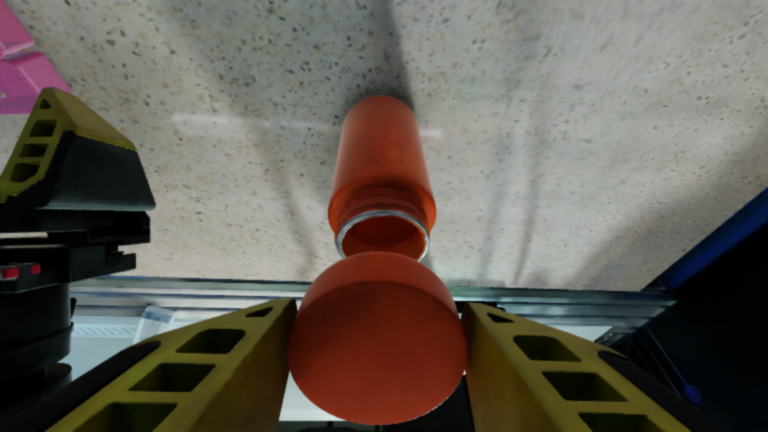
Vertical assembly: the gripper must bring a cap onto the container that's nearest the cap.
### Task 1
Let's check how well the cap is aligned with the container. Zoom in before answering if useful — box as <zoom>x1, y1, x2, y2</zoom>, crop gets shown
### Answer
<zoom>220, 150, 500, 430</zoom>
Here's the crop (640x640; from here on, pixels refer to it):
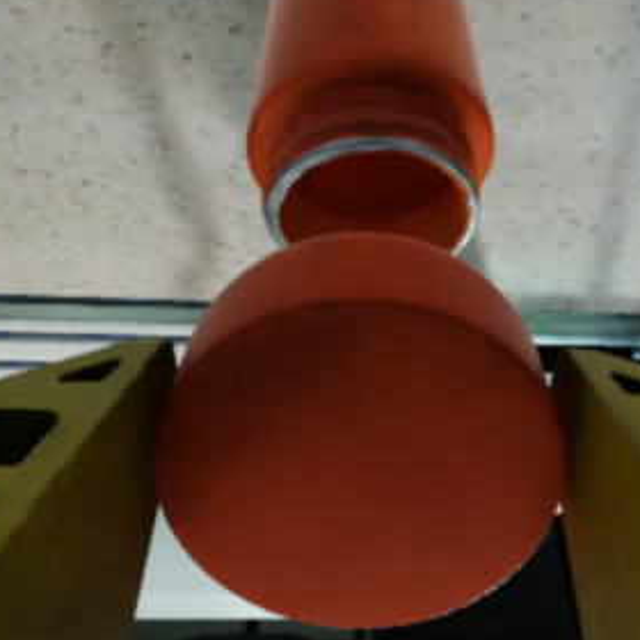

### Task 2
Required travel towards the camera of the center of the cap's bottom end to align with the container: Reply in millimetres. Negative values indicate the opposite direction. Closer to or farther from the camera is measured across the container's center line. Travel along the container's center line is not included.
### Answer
-5.6

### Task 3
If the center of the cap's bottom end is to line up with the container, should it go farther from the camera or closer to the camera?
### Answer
farther

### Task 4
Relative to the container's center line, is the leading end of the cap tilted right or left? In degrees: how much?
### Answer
1° right

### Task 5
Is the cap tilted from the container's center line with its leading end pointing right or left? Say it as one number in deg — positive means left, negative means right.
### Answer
-1

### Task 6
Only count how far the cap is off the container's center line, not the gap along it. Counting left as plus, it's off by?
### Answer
2.1 mm

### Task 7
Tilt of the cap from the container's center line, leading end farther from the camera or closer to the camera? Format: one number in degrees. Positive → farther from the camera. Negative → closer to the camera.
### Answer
25

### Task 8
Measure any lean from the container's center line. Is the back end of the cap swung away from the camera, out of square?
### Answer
No

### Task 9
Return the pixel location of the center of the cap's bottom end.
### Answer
[361, 385]

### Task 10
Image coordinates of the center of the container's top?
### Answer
[372, 220]

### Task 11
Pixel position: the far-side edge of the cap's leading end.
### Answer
[363, 516]

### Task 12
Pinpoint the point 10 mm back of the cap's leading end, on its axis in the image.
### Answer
[360, 433]

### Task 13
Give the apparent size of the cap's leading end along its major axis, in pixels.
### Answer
339

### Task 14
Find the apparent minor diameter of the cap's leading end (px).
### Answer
284

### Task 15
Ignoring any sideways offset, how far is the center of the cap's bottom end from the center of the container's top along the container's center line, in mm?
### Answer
36.4 mm

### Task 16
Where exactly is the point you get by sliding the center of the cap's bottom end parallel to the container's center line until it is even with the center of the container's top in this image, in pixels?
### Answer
[360, 201]
